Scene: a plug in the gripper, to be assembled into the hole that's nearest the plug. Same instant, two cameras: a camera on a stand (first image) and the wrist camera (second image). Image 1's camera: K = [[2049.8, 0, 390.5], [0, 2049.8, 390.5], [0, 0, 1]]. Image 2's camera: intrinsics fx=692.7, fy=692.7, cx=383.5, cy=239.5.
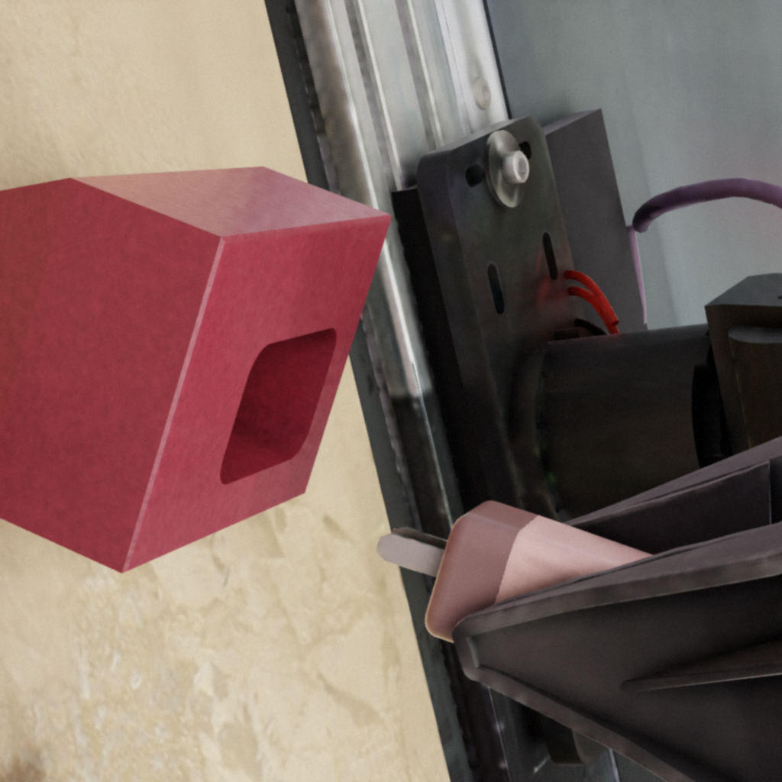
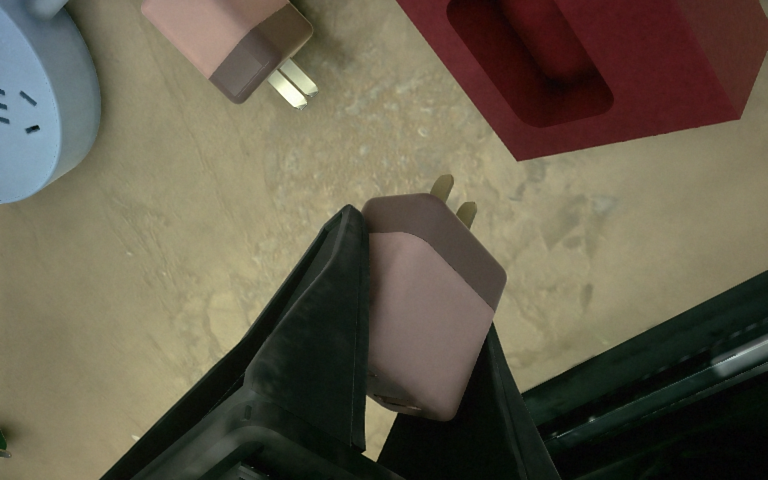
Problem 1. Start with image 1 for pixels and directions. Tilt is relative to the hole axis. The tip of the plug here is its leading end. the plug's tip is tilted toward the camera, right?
yes
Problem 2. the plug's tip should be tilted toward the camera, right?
no
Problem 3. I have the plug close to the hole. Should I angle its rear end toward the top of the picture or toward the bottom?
Bottom
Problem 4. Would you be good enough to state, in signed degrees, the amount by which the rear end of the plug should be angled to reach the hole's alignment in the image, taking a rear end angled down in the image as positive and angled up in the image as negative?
+5°
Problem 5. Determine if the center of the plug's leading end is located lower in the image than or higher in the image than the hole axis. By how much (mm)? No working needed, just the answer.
lower, 18 mm
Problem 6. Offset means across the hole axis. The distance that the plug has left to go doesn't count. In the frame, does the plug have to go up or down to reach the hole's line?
It has to go up in the frame.
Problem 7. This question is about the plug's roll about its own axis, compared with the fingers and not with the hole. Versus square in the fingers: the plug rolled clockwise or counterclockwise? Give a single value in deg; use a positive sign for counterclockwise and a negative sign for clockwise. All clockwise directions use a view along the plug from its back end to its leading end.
-12
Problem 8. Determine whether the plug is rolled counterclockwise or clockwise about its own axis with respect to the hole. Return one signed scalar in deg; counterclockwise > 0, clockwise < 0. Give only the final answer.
-7
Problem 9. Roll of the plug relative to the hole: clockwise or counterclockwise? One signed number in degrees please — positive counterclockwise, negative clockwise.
-7
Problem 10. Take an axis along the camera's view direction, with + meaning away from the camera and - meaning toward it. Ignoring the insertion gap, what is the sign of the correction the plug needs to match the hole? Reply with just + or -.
-
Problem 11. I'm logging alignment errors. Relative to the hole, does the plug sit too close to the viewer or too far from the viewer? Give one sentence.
It sits too far from the viewer.
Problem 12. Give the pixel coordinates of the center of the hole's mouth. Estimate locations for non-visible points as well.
(280, 404)
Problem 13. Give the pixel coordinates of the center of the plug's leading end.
(384, 539)
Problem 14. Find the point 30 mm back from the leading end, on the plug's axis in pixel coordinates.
(512, 582)
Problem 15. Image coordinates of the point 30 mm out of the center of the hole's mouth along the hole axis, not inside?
(405, 455)
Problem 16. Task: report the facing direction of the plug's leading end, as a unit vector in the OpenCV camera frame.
[-0.94, -0.30, 0.18]
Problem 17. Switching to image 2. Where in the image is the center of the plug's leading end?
(459, 189)
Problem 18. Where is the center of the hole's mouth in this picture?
(528, 56)
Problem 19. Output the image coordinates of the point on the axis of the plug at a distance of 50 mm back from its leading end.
(393, 344)
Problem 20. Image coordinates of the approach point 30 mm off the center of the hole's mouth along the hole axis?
(479, 135)
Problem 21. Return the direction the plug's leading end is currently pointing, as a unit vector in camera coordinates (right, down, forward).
[0.38, -0.82, 0.42]
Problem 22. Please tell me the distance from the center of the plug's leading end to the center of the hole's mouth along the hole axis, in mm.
26 mm
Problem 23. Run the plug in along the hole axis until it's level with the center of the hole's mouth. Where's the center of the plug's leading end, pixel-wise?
(497, 128)
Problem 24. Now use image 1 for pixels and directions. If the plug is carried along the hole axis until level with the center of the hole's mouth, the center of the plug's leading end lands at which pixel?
(283, 496)
